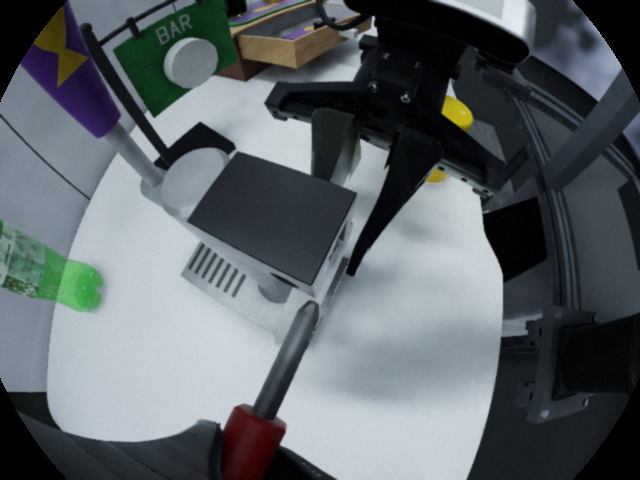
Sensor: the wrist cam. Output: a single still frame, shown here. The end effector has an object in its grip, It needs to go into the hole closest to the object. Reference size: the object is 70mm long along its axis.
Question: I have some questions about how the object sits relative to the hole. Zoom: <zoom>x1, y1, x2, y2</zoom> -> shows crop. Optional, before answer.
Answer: <zoom>240, 250, 400, 410</zoom>
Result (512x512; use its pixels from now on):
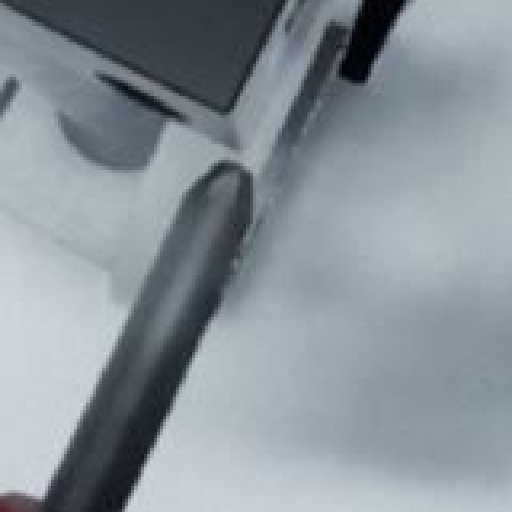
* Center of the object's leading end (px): (236, 167)
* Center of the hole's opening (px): (144, 94)
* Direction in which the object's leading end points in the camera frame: [0.37, -0.78, 0.50]
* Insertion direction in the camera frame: [0.44, -0.84, 0.32]
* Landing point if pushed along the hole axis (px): (245, 150)
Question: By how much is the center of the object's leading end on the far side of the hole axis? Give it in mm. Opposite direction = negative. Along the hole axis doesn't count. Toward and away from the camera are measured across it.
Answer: 2.9
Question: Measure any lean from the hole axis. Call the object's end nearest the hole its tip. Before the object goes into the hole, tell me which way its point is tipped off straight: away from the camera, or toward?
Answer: Away
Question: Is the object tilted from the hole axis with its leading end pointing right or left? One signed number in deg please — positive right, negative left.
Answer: -1.9
